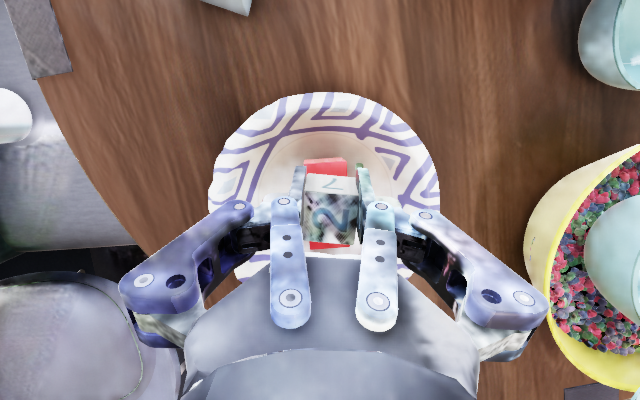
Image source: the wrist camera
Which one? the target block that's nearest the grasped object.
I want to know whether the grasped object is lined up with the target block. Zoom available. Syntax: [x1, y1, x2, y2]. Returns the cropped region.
[220, 90, 420, 290]
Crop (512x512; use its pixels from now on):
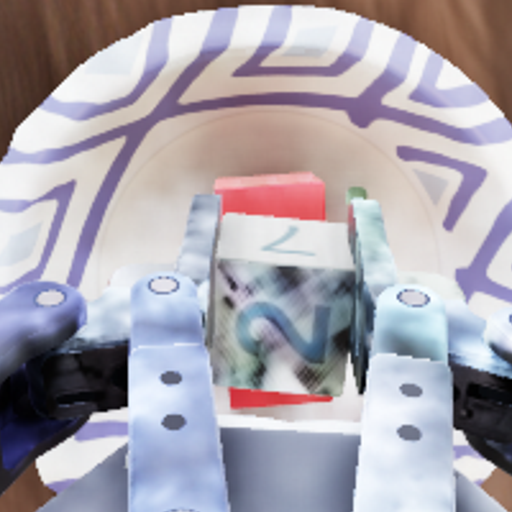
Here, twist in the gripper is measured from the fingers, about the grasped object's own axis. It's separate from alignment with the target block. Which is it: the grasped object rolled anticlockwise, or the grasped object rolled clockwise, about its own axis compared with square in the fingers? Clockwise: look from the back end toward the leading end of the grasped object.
clockwise
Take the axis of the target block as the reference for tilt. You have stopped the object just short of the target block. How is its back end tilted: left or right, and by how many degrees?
Left, 4°
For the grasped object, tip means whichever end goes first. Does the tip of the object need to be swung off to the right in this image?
No.
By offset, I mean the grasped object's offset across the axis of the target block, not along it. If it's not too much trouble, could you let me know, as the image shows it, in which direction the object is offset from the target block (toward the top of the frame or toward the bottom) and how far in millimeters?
Toward the top of the frame, 8.7 mm
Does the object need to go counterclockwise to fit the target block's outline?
Yes
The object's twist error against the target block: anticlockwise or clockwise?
The twist error is clockwise.
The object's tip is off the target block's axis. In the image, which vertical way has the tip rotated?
Up
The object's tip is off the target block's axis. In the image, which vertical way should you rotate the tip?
Down
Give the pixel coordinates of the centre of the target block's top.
(276, 299)
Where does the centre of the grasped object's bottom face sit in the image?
(281, 275)
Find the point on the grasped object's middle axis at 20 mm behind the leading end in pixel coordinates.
(280, 311)
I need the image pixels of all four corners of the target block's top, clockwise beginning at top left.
(213, 188), (325, 180), (334, 403), (229, 411)
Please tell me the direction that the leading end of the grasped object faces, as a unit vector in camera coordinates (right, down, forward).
[0.03, -0.39, 0.92]
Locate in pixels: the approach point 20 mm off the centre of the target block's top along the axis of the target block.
(281, 319)
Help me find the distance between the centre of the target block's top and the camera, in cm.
21.3 cm
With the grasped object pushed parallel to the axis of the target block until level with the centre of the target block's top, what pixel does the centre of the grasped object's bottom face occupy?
(277, 266)
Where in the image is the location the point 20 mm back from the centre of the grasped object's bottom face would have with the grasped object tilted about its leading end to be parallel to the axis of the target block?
(287, 294)
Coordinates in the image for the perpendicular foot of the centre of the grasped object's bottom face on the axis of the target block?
(279, 310)
